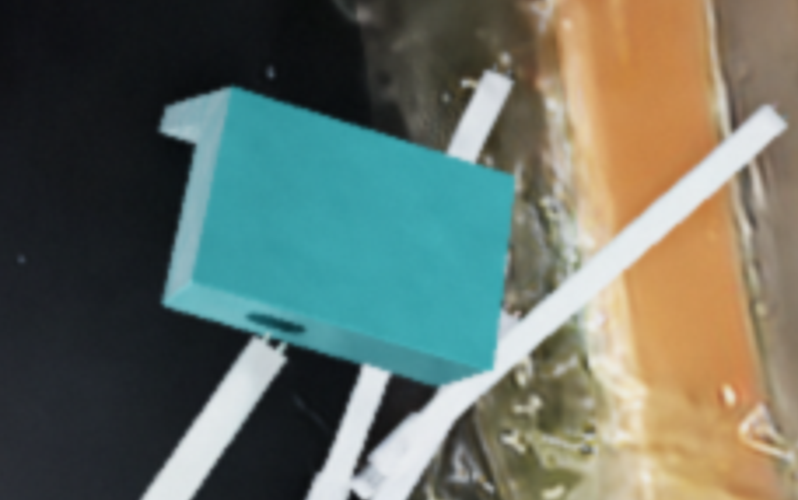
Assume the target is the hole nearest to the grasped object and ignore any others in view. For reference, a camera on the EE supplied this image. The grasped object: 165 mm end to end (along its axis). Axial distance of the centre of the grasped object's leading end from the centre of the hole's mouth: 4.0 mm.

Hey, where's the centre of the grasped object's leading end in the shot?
[276, 337]
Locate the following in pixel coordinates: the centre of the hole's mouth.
[275, 323]
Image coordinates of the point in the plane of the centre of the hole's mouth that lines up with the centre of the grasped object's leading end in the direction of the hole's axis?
[280, 316]
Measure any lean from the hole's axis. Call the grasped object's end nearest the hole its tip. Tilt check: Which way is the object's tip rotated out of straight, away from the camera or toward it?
The tip is rotated 7° toward the camera.
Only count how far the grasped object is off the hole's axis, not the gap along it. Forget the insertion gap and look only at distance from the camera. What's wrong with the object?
Too close to the camera.
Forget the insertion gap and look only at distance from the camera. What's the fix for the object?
Move it away from the camera.
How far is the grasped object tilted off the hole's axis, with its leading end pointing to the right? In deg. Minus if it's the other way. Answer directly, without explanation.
22
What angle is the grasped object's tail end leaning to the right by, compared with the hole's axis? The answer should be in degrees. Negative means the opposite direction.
-22
